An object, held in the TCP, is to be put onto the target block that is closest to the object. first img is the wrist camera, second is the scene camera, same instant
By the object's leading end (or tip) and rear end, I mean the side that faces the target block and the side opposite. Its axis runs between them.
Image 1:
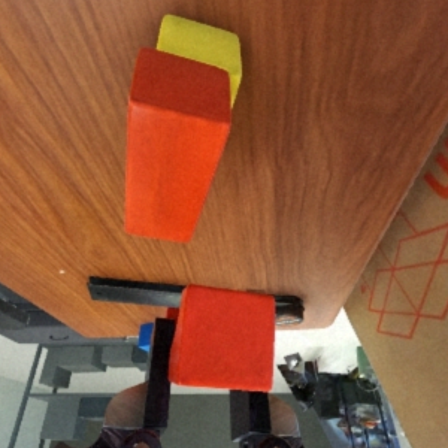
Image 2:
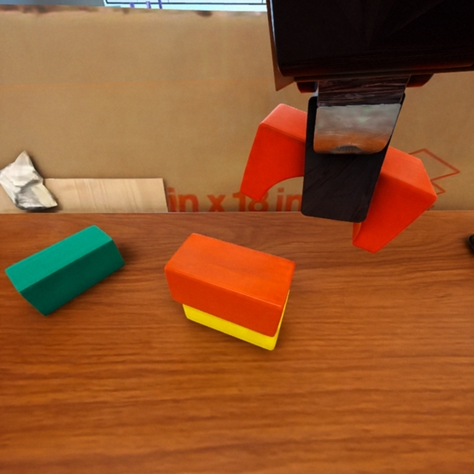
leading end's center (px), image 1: x=210, y=303
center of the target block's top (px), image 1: x=167, y=191
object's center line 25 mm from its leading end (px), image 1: x=204, y=369
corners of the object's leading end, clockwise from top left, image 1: x=186, y=282, x=276, y=294, x=223, y=316, x=165, y=309
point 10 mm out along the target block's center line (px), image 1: x=165, y=213
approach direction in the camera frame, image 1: [0.01, -0.86, 0.51]
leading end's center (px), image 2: x=309, y=204
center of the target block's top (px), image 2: x=230, y=263
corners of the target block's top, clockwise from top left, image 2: x=192, y=230, x=297, y=260, x=284, y=309, x=161, y=267
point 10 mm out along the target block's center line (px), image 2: x=230, y=249
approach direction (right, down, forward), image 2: [-0.01, 0.74, 0.67]
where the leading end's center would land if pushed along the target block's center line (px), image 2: x=297, y=248
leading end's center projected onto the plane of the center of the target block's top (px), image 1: x=210, y=246
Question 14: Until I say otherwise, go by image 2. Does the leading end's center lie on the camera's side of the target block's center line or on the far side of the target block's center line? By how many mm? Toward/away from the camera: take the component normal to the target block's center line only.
far side, 17 mm
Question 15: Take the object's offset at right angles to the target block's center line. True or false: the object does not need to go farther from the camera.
True
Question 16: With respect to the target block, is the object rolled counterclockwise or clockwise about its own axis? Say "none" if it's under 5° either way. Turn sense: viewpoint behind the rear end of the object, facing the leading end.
none
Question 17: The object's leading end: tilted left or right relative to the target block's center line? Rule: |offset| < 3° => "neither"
left
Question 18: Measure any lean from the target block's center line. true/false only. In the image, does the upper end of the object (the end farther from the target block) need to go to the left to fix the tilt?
true
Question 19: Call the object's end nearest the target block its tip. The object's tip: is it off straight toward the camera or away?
Away, by 4°.
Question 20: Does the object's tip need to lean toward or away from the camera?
It needs to lean toward the camera.
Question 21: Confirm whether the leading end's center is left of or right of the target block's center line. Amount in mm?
right, 32 mm
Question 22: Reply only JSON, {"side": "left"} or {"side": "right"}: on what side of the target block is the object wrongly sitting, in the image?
{"side": "right"}
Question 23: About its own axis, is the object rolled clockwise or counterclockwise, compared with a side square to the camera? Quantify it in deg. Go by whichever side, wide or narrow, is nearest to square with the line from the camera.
counterclockwise, 9°
